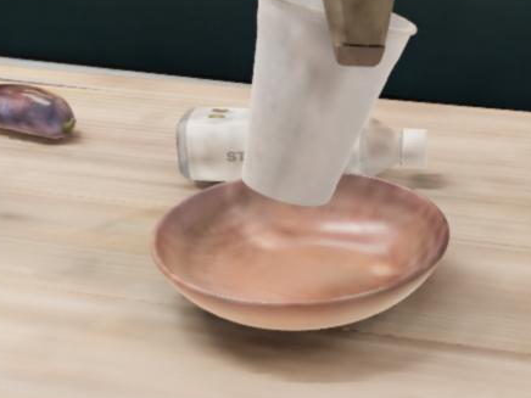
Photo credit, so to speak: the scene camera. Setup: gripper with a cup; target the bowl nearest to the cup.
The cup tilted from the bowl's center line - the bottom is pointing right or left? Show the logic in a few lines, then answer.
Bottom at (286, 188)
50 mm back along its center line: (305, 118)
If it were straight, that would be at (282, 118)
The difference has a component of 22.8 px right
At about 1.53 px/mm, that's 22.8 / 1.53 = 14.9 mm
Its upper end leans asin(14.9 / 50) = 17° that way, so its bottom points left
Answer: left
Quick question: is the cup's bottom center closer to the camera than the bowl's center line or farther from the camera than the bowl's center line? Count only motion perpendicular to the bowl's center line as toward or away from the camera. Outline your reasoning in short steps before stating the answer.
Bottom at (286, 188), bowl at (301, 228)
Gap along the axis ≈ 38.8 mm
Pushed straight in, it lands at (288, 239)
Its miss has a component of 10.5 px closer to the camera
Scale that way ≈ 0.65 px/mm
Offset = 10.5 / 0.65 = 16.2 mm
Answer: closer
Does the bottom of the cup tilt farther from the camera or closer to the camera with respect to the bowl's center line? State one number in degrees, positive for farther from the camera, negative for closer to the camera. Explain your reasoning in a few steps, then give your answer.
If it were straight, the cup would be seen about 66° from end-on
It's seen about 73° from end-on
Its upper end leans 73 - 66 = 7° farther from the camera, so its bottom points closer to the camera
Answer: -7
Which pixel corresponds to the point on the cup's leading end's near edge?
(287, 203)
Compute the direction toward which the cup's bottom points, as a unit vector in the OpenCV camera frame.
[-0.29, 0.91, 0.29]
